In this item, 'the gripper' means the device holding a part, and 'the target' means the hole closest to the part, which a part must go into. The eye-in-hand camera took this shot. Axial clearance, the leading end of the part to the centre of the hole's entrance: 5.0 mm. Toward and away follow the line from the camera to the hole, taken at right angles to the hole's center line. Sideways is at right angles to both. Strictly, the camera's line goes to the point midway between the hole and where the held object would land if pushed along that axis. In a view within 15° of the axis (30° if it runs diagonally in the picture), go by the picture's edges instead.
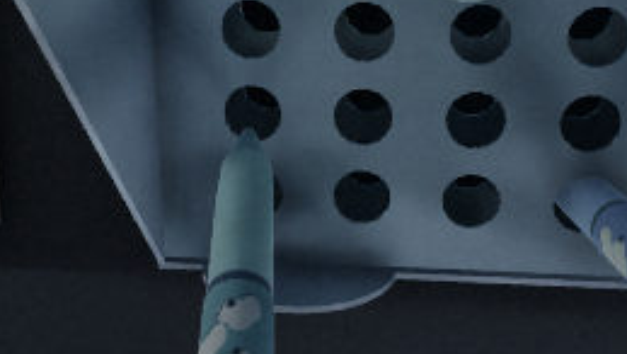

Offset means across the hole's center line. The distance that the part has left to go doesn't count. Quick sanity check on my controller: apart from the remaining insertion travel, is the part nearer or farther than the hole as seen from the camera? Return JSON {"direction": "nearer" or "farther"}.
{"direction": "farther"}

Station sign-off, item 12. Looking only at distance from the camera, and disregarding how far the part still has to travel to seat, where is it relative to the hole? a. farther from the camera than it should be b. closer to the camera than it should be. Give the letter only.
a

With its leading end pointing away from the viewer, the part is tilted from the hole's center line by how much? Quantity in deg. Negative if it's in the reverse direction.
-7

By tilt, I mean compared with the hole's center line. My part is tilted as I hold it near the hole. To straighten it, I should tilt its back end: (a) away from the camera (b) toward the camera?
b

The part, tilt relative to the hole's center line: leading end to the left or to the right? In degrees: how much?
13° left

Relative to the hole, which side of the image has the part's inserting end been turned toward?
Left
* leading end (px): [248, 132]
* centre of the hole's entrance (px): [252, 113]
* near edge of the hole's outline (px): [266, 89]
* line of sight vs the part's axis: 31°
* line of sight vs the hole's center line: 21°
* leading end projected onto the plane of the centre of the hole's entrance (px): [253, 124]
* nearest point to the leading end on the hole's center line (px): [248, 121]
